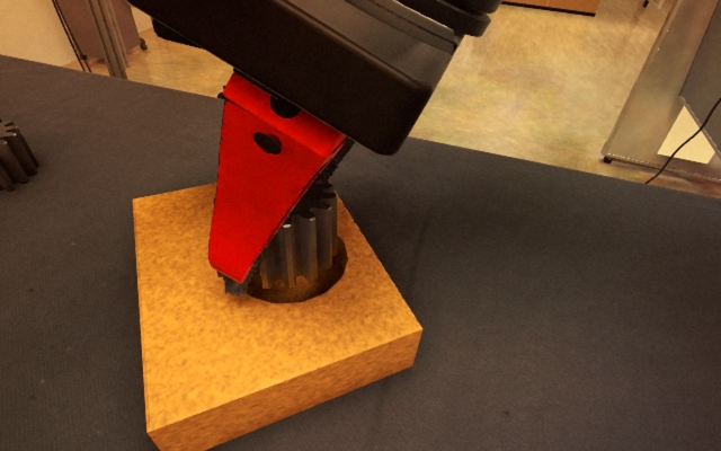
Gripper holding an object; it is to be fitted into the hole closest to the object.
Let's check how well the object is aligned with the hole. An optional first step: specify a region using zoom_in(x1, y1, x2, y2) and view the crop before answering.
zoom_in(190, 170, 410, 390)
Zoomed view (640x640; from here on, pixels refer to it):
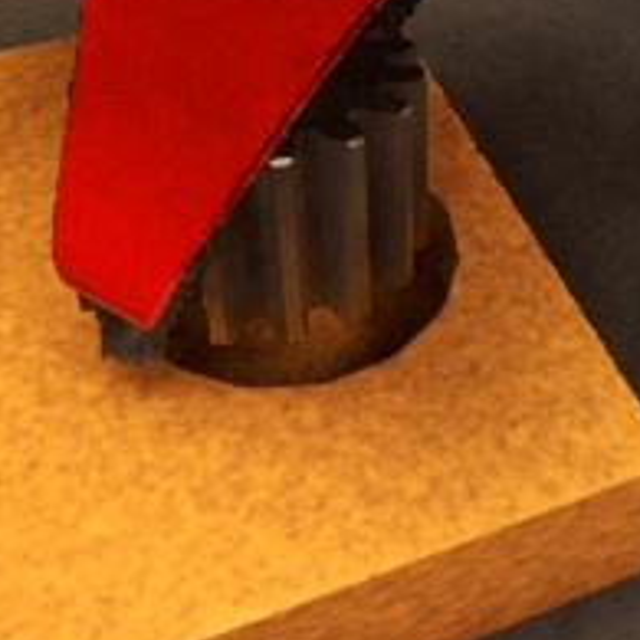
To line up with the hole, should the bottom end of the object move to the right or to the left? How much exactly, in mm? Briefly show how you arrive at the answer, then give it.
Leading end at x=267, y=240, hole at x=289, y=251
Gap along the axis ≈ 4.3 mm
Pushed straight in, it lands at x=269, y=262
Its miss has a component of 20.9 px to the left
Scale that way ≈ 7.56 px/mm
Offset = 20.9 / 7.56 = 2.8 mm
So: right, 2.8 mm
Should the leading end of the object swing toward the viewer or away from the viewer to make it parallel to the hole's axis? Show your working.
Leading end at x=267, y=240
10 mm back along its center line: x=261, y=176
If it were straight, that would be at x=261, y=185
The difference has a component of 9.5 px away from the viewer
At about 5.4 px/mm, that's 9.5 / 5.4 = 1.8 mm
Its top leans asin(1.8 / 10) = 10° that way, so its leading end points toward the viewer
So: away
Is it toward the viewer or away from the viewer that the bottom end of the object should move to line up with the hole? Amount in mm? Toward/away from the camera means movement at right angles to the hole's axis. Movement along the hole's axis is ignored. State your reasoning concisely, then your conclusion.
Leading end at x=267, y=240, hole at x=289, y=251
Gap along the axis ≈ 4.3 mm
Pushed straight in, it lands at x=269, y=262
Its miss has a component of 9.2 px toward the viewer
Scale that way ≈ 5.41 px/mm
Offset = 9.2 / 5.41 = 1.7 mm
So: away, 1.7 mm
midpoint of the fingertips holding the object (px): x=234, y=202
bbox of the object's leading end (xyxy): [100, 155, 428, 346]
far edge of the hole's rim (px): x=277, y=140
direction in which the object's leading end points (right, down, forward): [-0.03, 0.85, 0.53]
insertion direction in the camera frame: [-0.06, 0.74, 0.67]
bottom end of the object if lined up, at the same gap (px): x=287, y=228
